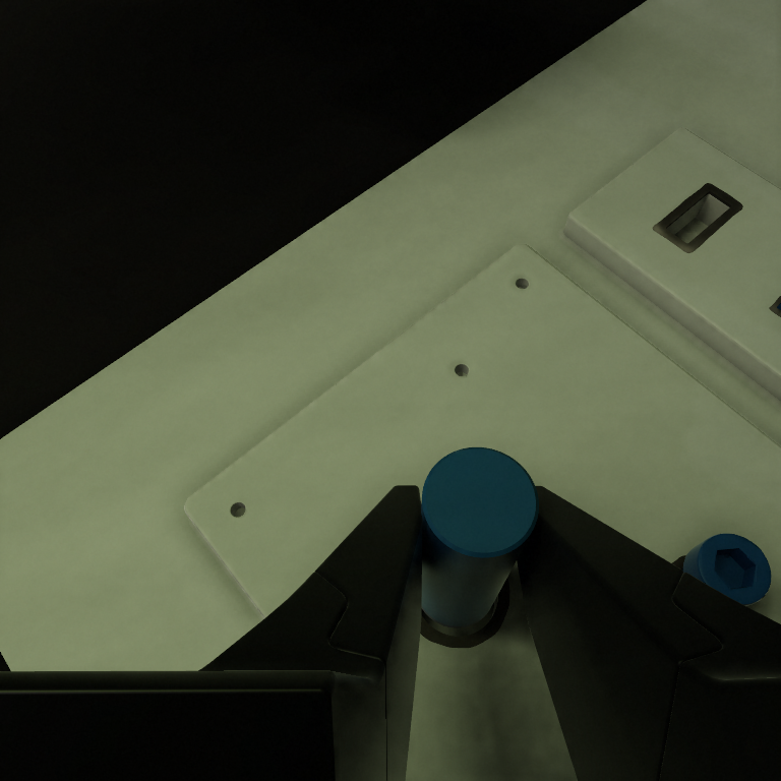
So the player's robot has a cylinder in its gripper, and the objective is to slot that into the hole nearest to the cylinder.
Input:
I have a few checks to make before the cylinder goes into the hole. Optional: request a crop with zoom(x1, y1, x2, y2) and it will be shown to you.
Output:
zoom(330, 470, 550, 690)
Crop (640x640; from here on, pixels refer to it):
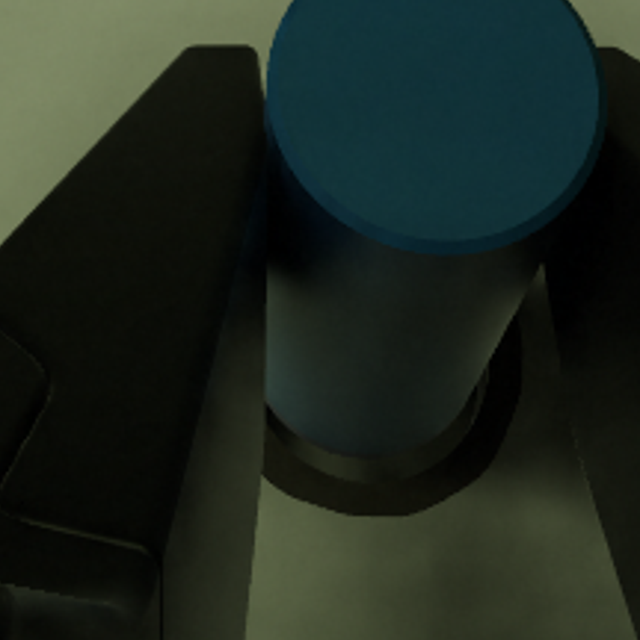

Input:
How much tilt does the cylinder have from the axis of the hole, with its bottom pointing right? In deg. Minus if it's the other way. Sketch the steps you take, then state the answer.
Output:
Bottom at (362, 339)
30 mm back along its center line: (401, 207)
If it were straight, that would be at (391, 239)
The difference has a component of 11.6 px right
At about 18.13 px/mm, that's 11.6 / 18.13 = 0.6 mm
Its rear end leans asin(0.6 / 30) = 1° that way, so its bottom points left
So: -1

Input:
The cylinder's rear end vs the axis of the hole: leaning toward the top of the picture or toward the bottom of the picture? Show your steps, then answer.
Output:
Bottom at (362, 339)
30 mm back along its center line: (401, 207)
If it were straight, that would be at (391, 239)
The difference has a component of 32.7 px toward the top of the picture
At about 18.01 px/mm, that's 32.7 / 18.01 = 1.8 mm
Its rear end leans asin(1.8 / 30) = 3° that way, so its bottom points toward the bottom of the picture
So: up
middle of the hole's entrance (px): (367, 355)
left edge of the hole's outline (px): (246, 356)
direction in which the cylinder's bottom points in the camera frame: [0.01, 0.50, 0.86]
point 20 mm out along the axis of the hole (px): (385, 298)

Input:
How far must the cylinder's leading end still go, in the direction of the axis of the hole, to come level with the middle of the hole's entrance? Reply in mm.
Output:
Unclear from nearly end-on: roughly 0 to 13 mm. A side view would settle it.
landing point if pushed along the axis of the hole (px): (359, 351)
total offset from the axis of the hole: 0.7 mm
